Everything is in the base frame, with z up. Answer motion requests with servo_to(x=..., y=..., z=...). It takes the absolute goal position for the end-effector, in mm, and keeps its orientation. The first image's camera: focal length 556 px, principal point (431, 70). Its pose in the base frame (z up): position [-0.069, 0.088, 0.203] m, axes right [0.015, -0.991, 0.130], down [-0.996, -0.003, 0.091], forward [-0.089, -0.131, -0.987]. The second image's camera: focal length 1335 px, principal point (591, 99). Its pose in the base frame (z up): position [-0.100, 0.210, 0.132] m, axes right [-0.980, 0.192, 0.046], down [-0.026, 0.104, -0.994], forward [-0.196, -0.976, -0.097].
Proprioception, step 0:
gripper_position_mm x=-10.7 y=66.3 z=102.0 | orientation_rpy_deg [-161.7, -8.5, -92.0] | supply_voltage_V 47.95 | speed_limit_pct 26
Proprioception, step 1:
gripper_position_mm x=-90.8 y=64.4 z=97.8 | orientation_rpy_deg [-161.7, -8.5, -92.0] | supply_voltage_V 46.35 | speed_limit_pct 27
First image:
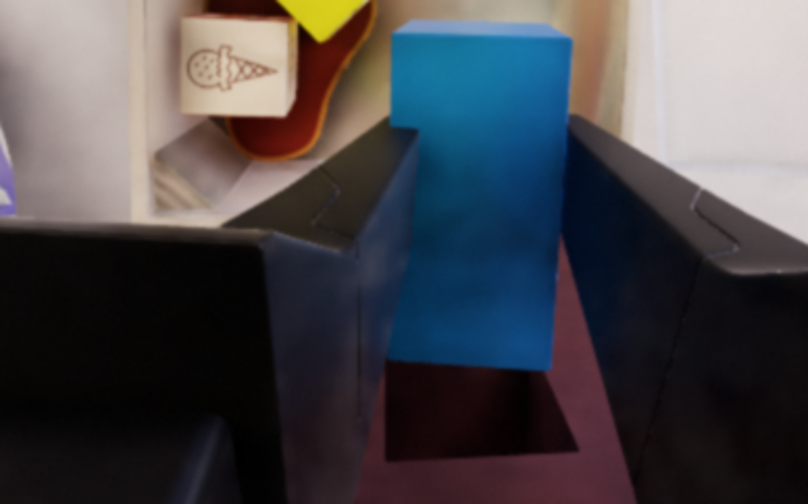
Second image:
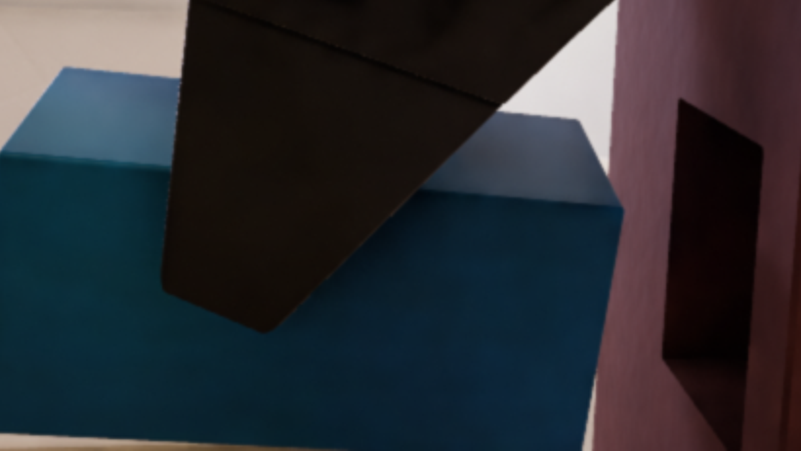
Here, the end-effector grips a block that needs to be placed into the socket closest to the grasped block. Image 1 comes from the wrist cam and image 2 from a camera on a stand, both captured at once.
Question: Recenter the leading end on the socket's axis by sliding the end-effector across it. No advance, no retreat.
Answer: servo_to(x=-90.8, y=64.3, z=99.5)

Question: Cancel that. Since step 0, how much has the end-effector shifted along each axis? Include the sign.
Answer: x=-80.1 y=-1.9 z=-4.2

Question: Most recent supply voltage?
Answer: 46.35 V
